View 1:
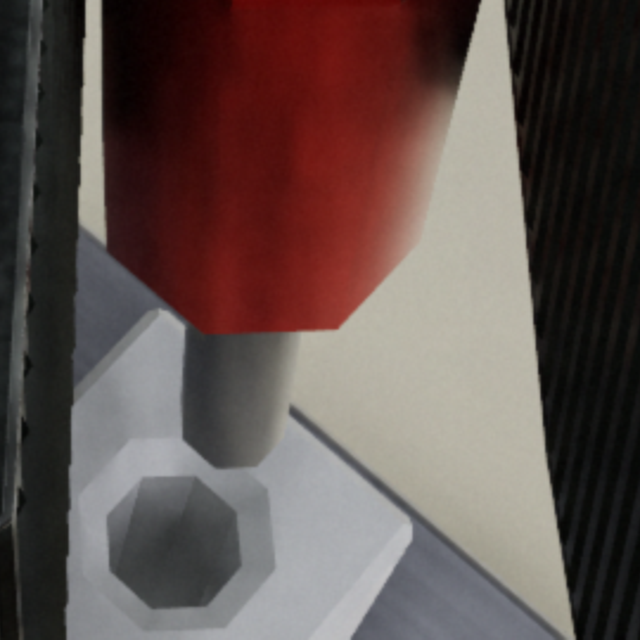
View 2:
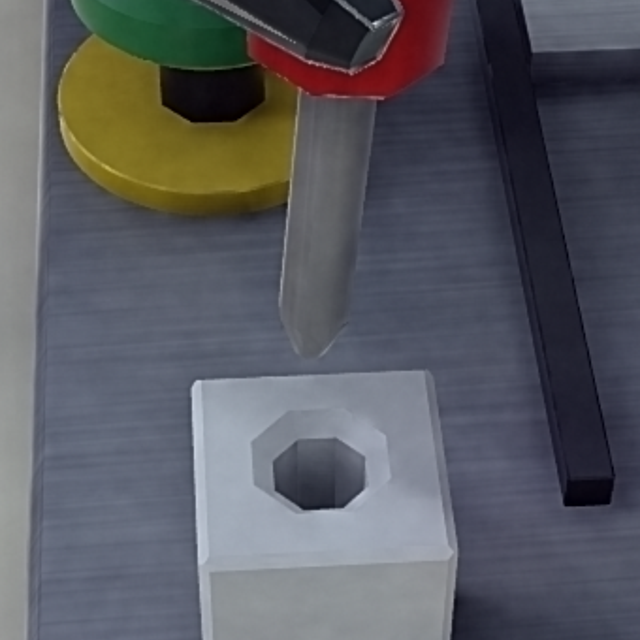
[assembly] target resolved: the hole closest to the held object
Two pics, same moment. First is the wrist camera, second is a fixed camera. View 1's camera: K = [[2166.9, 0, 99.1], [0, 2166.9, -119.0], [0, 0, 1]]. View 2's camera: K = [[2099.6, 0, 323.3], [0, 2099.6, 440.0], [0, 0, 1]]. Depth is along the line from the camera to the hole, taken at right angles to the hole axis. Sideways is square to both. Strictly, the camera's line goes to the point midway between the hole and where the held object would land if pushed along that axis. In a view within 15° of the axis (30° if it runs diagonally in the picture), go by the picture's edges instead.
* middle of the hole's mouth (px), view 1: [176, 531]
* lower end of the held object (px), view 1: [228, 450]
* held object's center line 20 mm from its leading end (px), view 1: [244, 311]
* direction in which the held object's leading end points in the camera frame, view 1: [0.01, 0.59, 0.81]
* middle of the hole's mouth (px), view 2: [320, 459]
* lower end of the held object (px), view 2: [309, 351]
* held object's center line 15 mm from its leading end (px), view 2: [323, 222]
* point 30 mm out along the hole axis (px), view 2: [323, 227]
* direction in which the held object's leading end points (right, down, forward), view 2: [-0.08, 0.69, 0.72]
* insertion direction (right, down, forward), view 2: [-0.01, 0.66, 0.75]
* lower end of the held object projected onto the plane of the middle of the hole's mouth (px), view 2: [309, 468]
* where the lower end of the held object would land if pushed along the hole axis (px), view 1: [198, 532]
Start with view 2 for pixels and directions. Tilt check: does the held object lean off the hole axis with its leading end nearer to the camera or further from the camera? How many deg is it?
2.4 deg nearer
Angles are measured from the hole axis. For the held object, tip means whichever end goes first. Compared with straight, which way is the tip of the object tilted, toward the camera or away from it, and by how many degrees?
Toward the camera, 2.4°
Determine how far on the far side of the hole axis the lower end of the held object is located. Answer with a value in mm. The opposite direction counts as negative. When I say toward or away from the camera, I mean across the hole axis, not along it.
-1.0
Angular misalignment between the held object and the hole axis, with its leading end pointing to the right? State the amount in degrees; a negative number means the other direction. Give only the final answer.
-4.3
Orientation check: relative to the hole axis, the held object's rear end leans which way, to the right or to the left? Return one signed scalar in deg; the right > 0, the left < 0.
4.3
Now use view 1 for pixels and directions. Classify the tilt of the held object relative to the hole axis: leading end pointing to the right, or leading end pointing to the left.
right
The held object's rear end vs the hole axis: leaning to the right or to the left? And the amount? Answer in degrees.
4.9 deg left
